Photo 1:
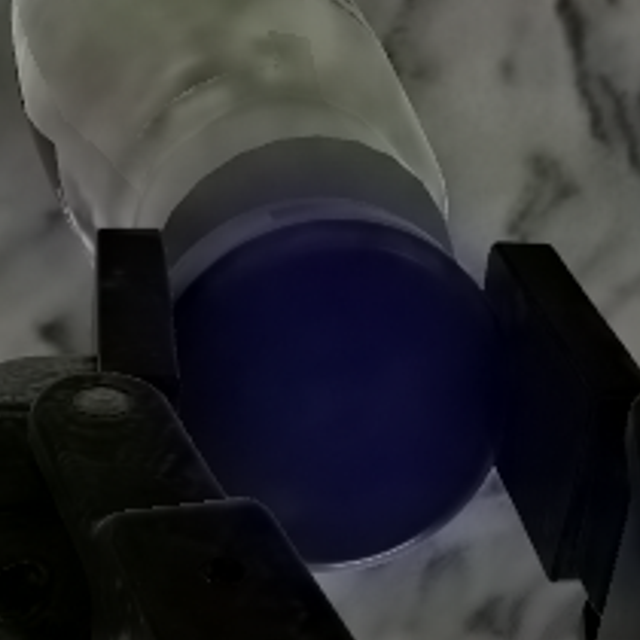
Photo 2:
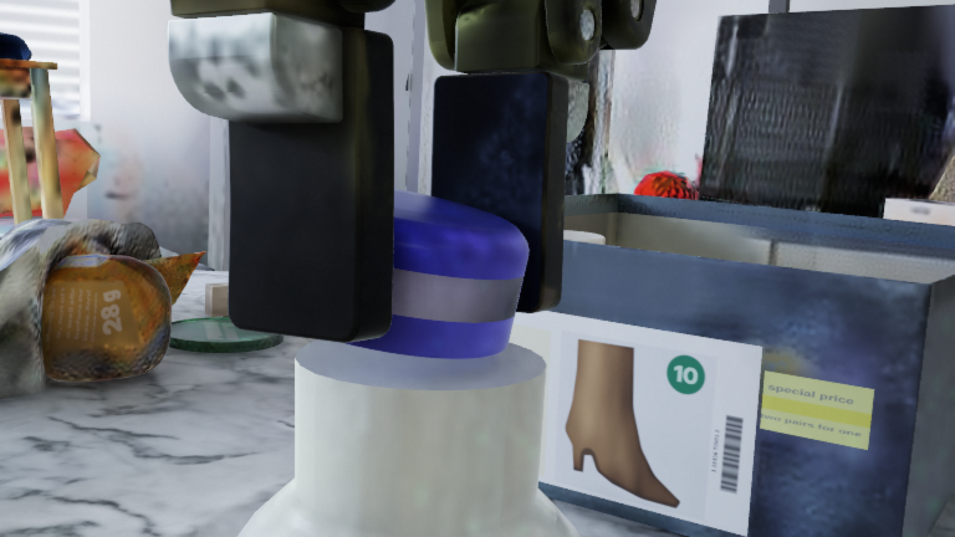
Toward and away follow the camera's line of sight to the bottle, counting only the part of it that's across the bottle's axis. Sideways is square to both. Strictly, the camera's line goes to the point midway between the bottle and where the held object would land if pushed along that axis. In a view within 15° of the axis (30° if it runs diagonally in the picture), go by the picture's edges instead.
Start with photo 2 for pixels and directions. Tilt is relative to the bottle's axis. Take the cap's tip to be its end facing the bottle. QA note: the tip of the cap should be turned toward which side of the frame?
Right

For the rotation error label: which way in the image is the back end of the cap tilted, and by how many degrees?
Right, 8°

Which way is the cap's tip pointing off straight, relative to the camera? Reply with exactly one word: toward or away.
away

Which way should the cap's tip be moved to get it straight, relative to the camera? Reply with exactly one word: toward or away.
toward

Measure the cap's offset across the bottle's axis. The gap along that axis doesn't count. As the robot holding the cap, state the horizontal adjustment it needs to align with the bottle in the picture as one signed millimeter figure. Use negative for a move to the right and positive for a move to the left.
-7 mm

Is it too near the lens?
No

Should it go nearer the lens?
Yes
